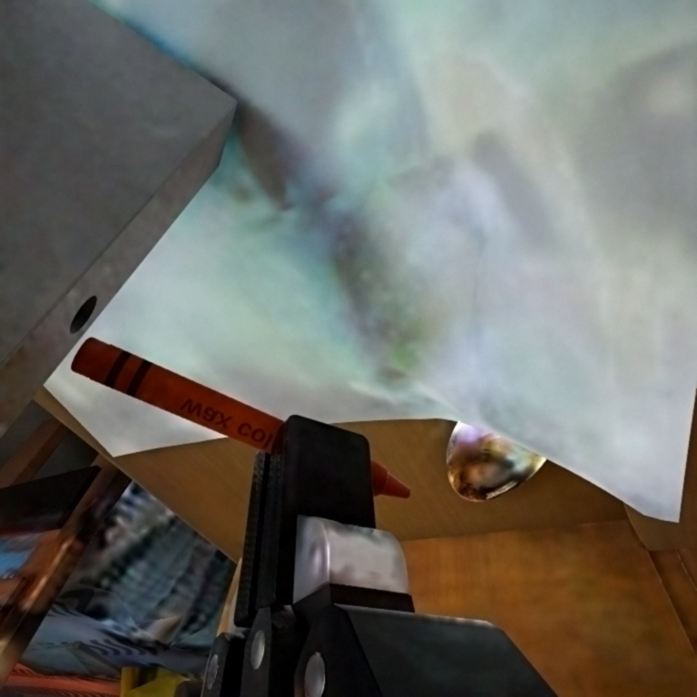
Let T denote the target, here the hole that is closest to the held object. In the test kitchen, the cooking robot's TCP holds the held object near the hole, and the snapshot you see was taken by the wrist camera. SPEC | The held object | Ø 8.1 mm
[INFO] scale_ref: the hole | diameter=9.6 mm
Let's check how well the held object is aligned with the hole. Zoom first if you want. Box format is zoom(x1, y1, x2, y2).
zoom(0, 250, 280, 530)
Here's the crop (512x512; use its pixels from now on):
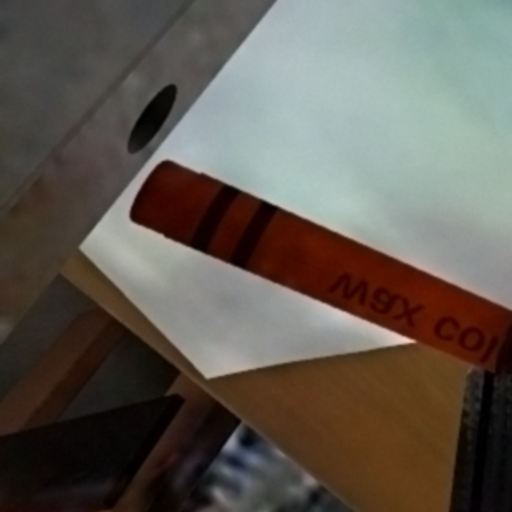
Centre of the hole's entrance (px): (152, 119)
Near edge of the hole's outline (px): (142, 112)
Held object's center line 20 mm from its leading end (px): (320, 263)
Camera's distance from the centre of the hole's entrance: 11.3 cm
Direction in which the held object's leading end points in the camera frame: [-0.85, -0.44, -0.29]
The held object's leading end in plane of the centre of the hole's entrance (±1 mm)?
No
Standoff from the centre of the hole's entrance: 5 mm
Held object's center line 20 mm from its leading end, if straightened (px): (316, 269)
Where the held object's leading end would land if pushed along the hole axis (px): (98, 165)
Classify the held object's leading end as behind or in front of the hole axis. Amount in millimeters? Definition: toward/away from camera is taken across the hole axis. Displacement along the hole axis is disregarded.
7 mm in front
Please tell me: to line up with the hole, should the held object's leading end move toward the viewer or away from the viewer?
Away
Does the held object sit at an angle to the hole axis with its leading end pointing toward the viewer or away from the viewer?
Toward
